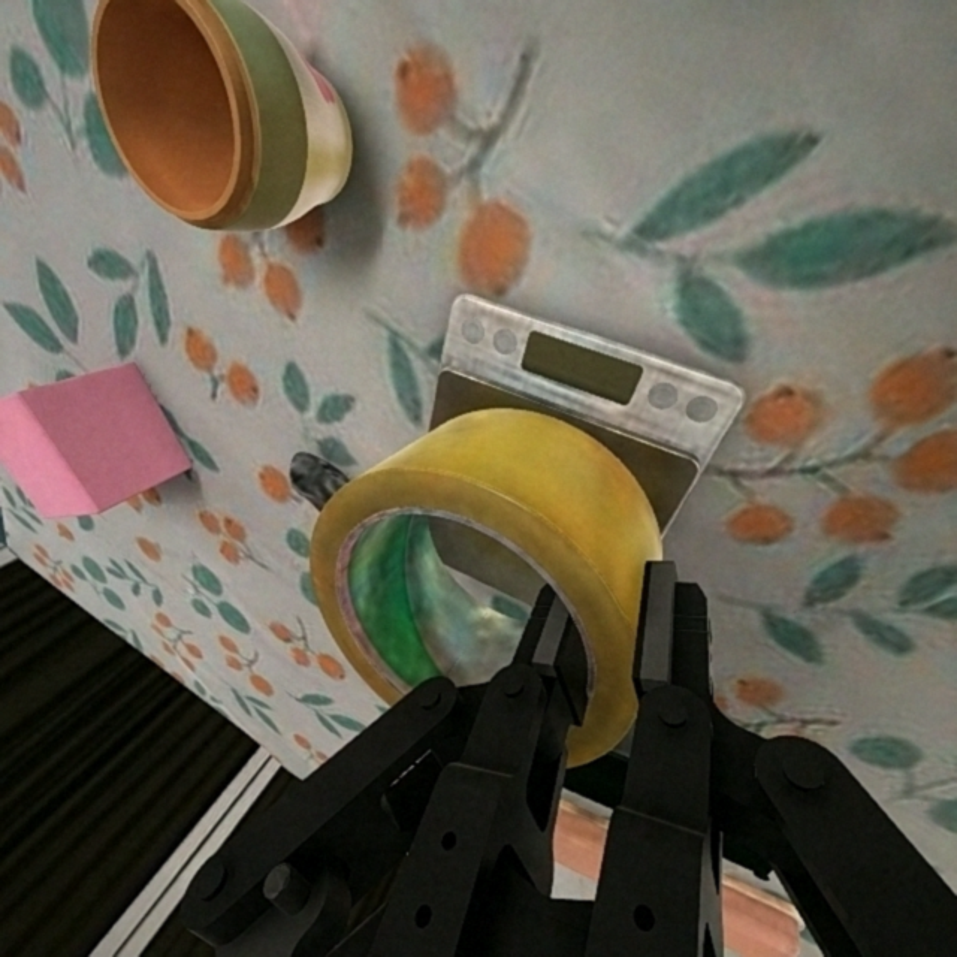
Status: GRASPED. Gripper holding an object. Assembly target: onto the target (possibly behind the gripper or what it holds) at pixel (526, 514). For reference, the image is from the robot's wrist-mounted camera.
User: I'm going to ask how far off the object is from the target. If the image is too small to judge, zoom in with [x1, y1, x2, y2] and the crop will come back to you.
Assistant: [220, 240, 810, 830]
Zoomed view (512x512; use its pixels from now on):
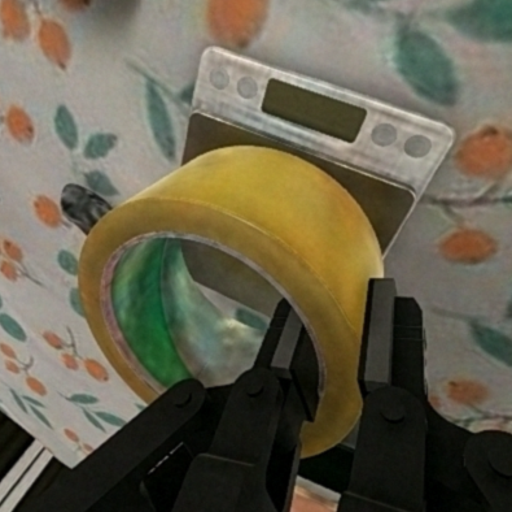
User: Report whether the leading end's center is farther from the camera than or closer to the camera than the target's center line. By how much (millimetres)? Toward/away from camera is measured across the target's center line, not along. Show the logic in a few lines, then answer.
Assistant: Leading end at (257, 260), target at (266, 237)
Gap along the axis ≈ 20.8 mm
Pushed straight on, it lands at (270, 234)
Its miss has a component of 4.9 px closer to the camera
Scale that way ≈ 1.67 px/mm
Offset = 4.9 / 1.67 = 2.9 mm
So: 2.9 mm closer
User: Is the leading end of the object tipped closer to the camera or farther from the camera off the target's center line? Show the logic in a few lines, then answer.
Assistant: If it were straight, the object would be seen about 41° from end-on
It's seen about 39° from end-on
Its tail end leans 41 - 39 = 2° closer to the camera, so its leading end points farther from the camera
So: farther
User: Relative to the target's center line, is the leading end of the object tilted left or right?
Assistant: right
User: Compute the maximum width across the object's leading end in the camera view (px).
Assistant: 242
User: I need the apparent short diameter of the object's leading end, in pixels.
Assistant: 189
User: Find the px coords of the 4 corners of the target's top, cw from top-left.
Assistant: (189, 106), (423, 193), (329, 346), (162, 267)
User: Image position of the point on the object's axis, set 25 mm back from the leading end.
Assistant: (233, 294)
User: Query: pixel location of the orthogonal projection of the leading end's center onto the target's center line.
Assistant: (252, 263)
